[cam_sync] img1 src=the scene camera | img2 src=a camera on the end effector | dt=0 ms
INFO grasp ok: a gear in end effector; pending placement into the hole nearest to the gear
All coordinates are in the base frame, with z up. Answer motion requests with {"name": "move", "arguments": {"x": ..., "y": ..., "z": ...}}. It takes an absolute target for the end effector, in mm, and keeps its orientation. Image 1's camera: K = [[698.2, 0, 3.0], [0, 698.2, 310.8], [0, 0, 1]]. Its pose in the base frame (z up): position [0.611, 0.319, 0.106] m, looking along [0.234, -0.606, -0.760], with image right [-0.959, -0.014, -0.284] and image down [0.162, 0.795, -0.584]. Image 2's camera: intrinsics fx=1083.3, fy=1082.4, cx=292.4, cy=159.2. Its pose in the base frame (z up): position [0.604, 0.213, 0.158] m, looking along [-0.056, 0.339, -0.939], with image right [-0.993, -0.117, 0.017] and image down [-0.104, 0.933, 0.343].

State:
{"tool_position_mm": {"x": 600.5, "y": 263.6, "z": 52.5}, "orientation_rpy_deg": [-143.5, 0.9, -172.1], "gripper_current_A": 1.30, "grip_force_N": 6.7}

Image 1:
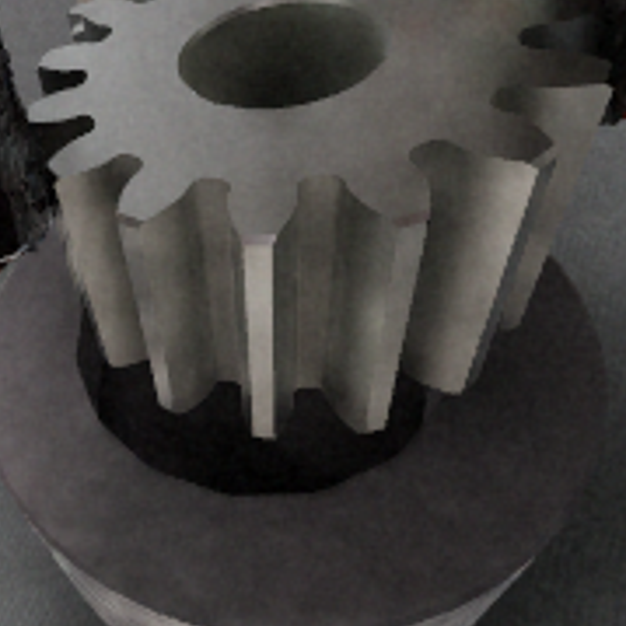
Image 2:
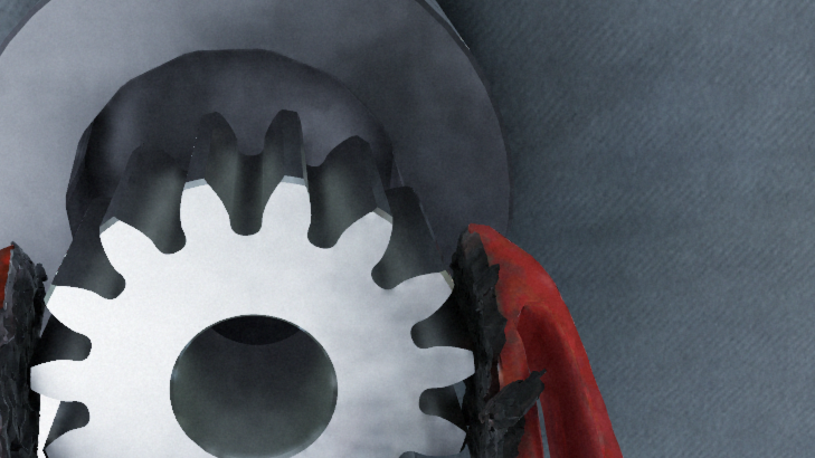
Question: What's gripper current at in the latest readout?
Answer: 1.30 A
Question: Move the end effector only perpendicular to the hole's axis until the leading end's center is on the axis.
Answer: {"name": "move", "arguments": {"x": 603.6, "y": 261.2, "z": 52.5}}
